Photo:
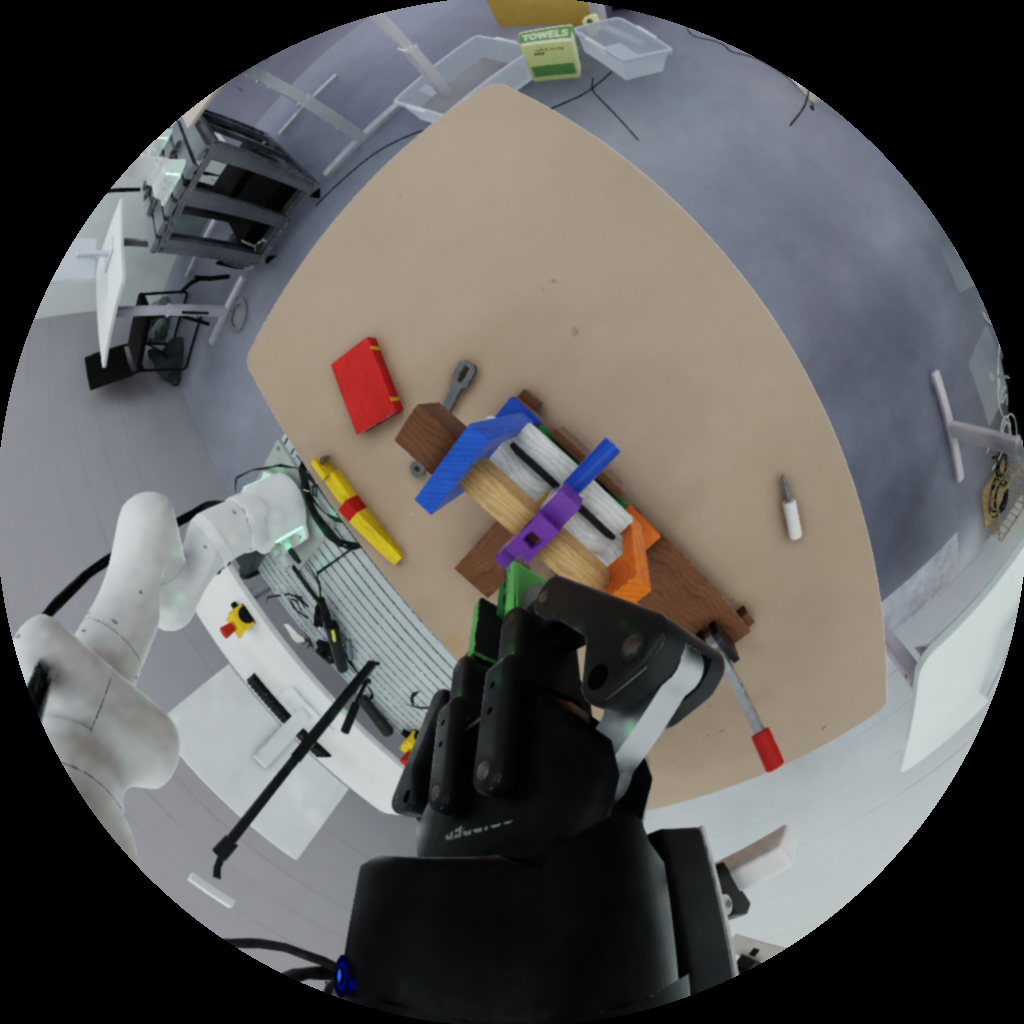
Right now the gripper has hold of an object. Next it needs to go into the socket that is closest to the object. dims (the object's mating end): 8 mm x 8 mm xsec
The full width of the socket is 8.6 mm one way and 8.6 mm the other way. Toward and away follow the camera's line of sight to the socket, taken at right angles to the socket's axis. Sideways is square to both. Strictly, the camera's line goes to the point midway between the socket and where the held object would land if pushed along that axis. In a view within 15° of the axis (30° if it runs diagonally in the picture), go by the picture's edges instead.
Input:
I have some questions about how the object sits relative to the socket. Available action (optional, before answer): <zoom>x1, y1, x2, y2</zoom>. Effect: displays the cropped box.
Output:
<zoom>490, 510, 590, 610</zoom>
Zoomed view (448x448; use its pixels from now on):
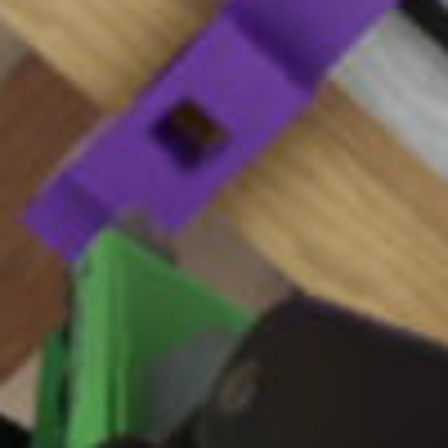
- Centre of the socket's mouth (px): (186, 137)
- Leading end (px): (134, 226)
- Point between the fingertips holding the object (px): (100, 366)
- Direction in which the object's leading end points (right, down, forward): [0.03, -0.38, 0.92]
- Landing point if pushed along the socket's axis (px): (186, 136)
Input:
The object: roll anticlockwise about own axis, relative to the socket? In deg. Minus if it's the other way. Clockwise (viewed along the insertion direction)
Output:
-12.5
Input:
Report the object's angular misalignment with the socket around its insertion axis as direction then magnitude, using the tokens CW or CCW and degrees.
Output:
CW 12.5
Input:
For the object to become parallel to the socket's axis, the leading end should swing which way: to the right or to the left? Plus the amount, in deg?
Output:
Unclear from this view: probably between 10.0° left and 26.0° right. A closer look or another angle would help.
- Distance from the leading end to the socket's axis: 0 mm
